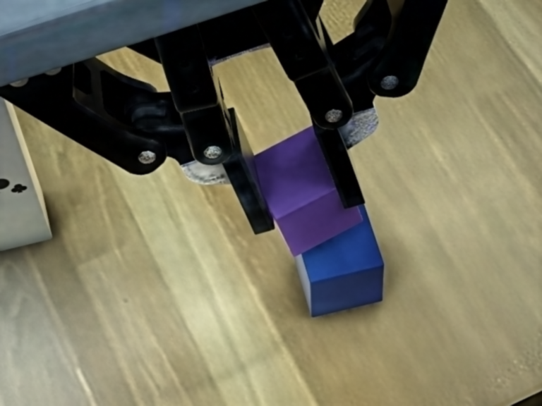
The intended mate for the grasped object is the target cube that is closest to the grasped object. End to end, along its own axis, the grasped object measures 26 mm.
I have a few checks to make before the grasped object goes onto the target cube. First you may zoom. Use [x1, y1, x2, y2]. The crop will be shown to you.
[170, 90, 430, 350]
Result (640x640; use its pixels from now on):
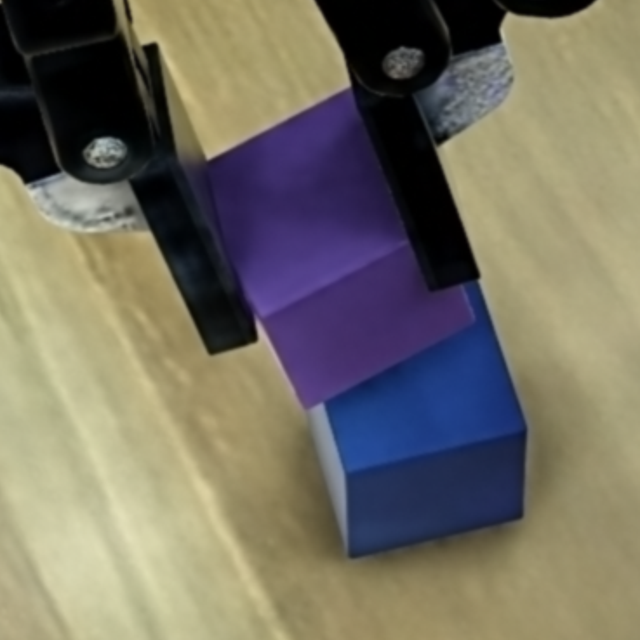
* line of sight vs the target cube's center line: 30.5°
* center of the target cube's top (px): [412, 373]
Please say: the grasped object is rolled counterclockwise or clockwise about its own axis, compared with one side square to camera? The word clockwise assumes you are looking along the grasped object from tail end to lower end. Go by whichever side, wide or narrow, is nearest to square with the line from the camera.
counterclockwise
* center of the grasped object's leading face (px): [351, 296]
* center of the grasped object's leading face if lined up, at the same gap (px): [412, 319]
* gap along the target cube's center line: 14.0 mm
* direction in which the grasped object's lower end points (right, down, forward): [0.24, 0.50, 0.84]
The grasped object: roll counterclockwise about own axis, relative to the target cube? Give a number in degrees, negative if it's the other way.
+10.3
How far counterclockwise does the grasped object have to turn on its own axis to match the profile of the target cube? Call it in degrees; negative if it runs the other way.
-10.3
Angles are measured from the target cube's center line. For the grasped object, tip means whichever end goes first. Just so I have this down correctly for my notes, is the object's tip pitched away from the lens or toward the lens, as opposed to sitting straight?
Away
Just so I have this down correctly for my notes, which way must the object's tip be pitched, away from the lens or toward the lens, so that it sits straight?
Toward
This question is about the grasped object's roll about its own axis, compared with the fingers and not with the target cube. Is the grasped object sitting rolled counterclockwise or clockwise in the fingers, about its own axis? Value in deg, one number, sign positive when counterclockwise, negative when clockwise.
+13.0
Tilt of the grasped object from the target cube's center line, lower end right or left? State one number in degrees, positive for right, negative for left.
+11.3
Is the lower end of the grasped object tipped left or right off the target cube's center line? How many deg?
11.3° right
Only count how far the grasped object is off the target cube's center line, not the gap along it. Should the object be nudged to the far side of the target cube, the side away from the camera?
No
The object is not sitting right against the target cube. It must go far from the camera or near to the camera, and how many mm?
Near to the camera, by 3.7 mm.
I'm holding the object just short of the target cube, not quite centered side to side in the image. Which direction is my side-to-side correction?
Rightward.
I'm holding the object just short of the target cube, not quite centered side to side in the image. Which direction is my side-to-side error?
Leftward.
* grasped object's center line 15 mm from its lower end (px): [326, 240]
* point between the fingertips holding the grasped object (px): [331, 263]
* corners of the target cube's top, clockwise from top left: [297, 316], [478, 274], [530, 431], [344, 474]
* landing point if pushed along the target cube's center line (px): [353, 350]
